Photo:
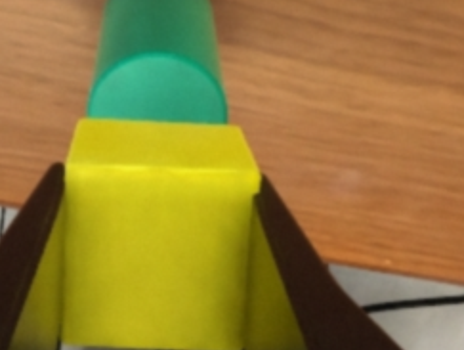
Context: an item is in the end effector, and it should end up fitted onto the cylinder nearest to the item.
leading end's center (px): (154,201)
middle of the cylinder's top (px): (157,119)
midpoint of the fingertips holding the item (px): (151,181)
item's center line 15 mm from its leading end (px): (154,230)
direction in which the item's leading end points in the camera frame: [0.00, -0.30, 0.95]
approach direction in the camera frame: [0.01, -0.50, 0.87]
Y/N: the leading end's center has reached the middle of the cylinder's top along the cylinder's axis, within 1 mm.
no
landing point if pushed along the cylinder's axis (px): (156,129)
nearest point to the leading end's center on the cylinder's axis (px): (156,189)
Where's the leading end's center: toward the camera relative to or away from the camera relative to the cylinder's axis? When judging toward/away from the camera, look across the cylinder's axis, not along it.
away
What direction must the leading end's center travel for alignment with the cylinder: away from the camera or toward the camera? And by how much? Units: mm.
2.4 mm toward
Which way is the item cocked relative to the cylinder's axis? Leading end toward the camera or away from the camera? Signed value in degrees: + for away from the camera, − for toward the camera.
12
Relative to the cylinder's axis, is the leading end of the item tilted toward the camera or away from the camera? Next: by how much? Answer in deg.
12° away
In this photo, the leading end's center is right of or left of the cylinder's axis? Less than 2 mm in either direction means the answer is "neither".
neither
